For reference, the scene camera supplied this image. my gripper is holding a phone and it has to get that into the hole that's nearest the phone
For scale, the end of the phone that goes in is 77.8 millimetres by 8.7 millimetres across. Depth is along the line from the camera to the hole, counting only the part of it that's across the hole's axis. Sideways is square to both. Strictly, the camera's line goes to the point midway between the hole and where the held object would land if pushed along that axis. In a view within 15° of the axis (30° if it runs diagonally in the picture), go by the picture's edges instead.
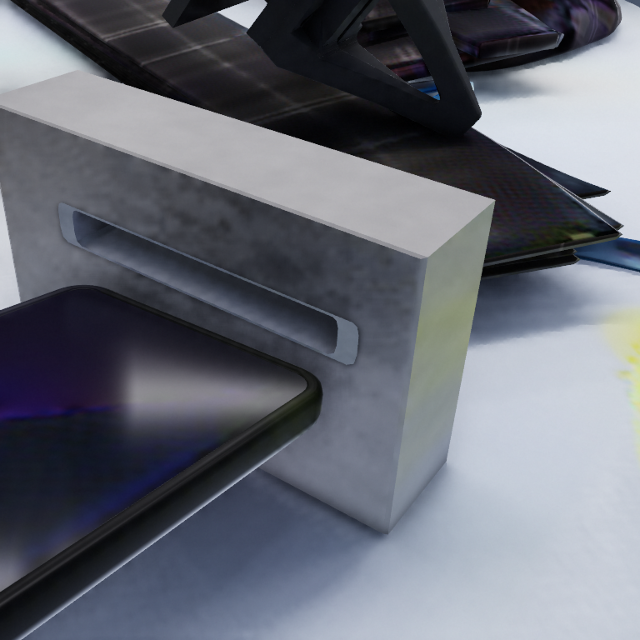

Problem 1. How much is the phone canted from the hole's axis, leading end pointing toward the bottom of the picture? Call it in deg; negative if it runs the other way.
7
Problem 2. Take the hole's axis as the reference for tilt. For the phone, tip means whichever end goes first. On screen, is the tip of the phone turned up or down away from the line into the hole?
down
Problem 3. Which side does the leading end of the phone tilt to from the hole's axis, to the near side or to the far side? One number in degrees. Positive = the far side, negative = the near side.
5
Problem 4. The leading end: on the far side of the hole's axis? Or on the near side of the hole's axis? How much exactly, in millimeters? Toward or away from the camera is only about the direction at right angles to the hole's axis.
far side, 6.5 mm
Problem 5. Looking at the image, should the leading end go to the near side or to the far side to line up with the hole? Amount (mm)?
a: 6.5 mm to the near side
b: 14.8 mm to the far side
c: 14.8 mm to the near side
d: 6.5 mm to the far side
a
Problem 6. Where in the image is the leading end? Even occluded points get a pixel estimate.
(200, 339)
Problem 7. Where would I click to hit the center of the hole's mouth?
(193, 277)
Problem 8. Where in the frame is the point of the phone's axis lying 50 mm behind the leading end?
(25, 426)
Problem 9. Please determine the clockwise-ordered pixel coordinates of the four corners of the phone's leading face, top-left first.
(97, 281), (324, 373), (320, 407), (98, 311)
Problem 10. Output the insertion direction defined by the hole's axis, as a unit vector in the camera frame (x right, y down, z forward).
[0.55, -0.45, 0.70]
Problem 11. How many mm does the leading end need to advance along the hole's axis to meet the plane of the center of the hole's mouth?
3.5 mm
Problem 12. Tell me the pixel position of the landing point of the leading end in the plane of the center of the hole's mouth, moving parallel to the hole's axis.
(210, 332)
